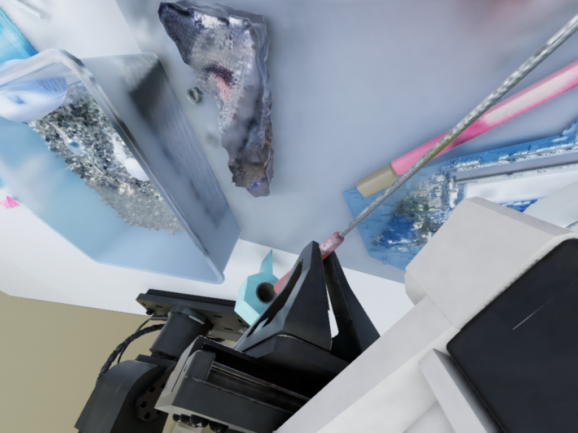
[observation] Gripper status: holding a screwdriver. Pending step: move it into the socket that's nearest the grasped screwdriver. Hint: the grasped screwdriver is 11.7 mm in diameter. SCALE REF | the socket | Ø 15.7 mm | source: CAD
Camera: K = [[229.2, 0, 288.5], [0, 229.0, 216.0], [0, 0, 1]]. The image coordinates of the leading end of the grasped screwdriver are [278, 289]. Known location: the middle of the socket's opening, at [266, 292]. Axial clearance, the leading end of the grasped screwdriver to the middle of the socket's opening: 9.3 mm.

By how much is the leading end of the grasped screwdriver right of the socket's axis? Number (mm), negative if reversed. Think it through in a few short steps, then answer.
Leading end at [278, 289], socket at [266, 292]
Gap along the axis ≈ 9.3 mm
Pushed straight in, it lands at [274, 293]
Its miss has a component of 8.3 px right
Scale that way ≈ 1.09 px/mm
Offset = 8.3 / 1.09 = 7.6 mm
=> 7.6

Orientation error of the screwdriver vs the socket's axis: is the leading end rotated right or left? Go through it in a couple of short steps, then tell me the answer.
Leading end at [278, 289]
50 mm back along its center line: [310, 261]
If it were straight, that would be at [307, 263]
The difference has a component of 3.3 px right
At about 1.29 px/mm, that's 3.3 / 1.29 = 2.6 mm
Its tail end leans asin(2.6 / 50) = 3° that way, so its leading end points left
=> Left

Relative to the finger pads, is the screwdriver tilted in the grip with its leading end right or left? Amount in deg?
0 deg

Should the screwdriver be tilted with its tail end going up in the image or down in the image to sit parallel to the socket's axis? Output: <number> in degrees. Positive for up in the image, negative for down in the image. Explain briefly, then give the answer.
Leading end at [278, 289]
50 mm back along its center line: [310, 261]
If it were straight, that would be at [307, 263]
The difference has a component of 2.9 px up in the image
At about 1.28 px/mm, that's 2.9 / 1.28 = 2.3 mm
Its tail end leans asin(2.3 / 50) = 3° that way, so its leading end points down in the image
=> -3
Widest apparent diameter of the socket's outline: 19 px
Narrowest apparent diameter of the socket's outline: 17 px
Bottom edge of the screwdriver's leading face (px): [278, 295]
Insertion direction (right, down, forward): [-0.43, 0.58, 0.69]
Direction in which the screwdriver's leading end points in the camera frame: [-0.48, 0.60, 0.64]
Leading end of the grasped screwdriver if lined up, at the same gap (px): [270, 288]
